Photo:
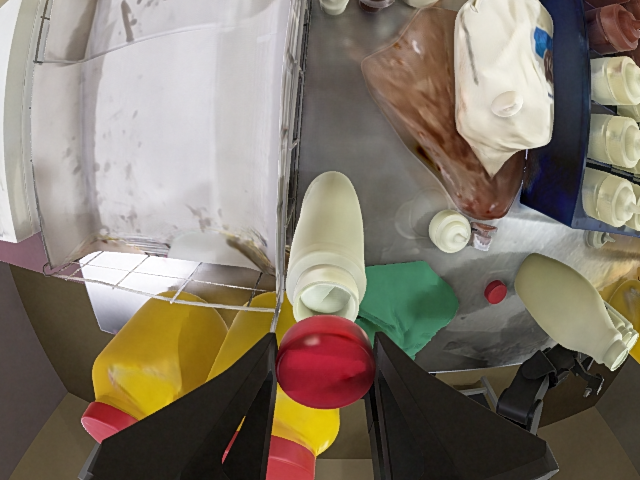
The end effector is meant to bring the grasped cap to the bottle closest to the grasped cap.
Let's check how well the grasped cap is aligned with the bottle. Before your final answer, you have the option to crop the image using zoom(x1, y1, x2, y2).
zoom(250, 250, 410, 410)
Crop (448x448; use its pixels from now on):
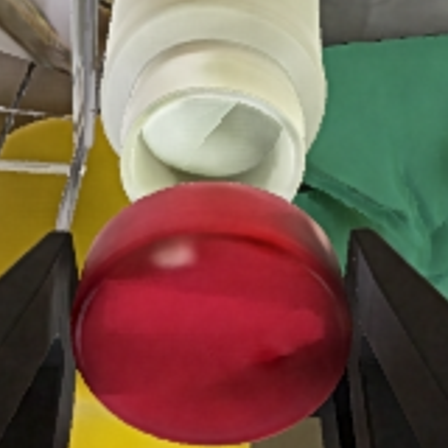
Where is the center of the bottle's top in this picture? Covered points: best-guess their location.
(212, 168)
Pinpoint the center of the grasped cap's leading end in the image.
(211, 296)
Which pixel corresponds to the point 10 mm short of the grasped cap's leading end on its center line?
(211, 336)
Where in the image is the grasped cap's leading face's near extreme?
(212, 179)
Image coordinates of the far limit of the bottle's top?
(211, 240)
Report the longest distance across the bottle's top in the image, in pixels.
187
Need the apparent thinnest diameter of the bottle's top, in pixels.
152
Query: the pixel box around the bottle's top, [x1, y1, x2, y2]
[118, 87, 305, 239]
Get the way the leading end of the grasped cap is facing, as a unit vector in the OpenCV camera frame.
[0.03, -0.18, 0.98]
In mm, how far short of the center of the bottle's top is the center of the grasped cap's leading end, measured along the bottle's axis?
29.9 mm
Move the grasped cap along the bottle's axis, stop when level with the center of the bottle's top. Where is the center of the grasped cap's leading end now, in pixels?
(212, 178)
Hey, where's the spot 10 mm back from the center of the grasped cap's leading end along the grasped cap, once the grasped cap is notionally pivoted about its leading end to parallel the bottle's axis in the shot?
(211, 345)
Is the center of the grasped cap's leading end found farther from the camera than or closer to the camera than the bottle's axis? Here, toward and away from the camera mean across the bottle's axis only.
farther
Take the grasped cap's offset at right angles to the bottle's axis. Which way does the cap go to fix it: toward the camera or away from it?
Toward the camera, 2.2 mm.
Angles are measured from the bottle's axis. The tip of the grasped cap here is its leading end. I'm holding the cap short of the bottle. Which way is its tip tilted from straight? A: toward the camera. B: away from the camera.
B
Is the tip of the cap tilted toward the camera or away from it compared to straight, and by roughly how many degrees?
Away from the camera, 10°
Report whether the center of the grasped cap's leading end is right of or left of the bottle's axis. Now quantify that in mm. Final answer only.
0.1 mm right
